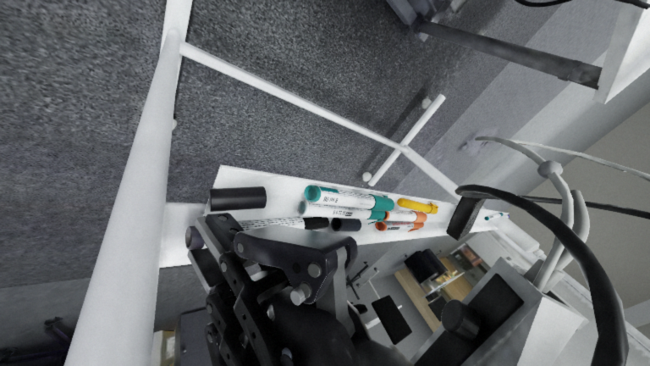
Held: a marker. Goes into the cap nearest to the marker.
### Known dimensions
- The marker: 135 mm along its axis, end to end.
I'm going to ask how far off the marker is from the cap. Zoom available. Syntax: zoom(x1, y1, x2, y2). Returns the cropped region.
zoom(290, 160, 390, 260)
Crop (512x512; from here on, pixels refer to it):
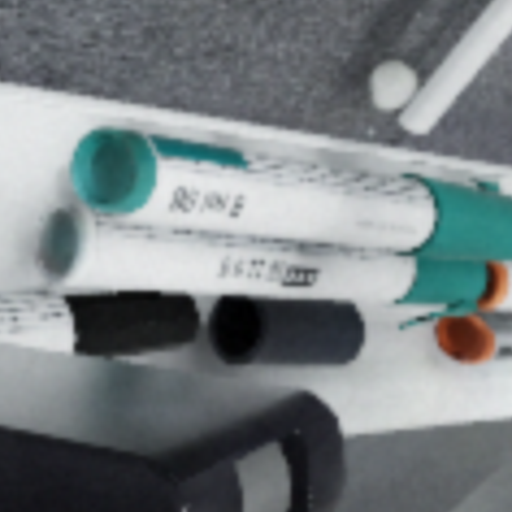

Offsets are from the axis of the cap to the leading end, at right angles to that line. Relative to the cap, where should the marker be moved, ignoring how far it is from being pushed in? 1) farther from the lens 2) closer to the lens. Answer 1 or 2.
1

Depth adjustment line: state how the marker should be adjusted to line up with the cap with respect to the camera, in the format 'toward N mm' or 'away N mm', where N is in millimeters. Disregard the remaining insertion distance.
away 5.0 mm

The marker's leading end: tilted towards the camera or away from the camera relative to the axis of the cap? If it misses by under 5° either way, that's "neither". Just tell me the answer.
neither

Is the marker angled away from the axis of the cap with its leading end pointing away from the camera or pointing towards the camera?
Away

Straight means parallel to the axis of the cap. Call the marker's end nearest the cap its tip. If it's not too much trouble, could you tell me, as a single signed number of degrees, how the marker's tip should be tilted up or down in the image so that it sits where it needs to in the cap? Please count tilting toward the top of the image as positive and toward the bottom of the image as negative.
-7°
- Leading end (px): (177, 317)
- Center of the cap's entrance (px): (237, 325)
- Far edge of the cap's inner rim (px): (215, 323)
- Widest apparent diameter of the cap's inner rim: 63 px
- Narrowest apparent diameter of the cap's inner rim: 45 px
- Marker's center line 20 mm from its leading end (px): (113, 324)
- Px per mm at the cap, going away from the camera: 3.0
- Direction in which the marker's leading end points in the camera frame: [0.68, 0.07, 0.73]
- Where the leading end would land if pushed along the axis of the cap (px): (252, 323)
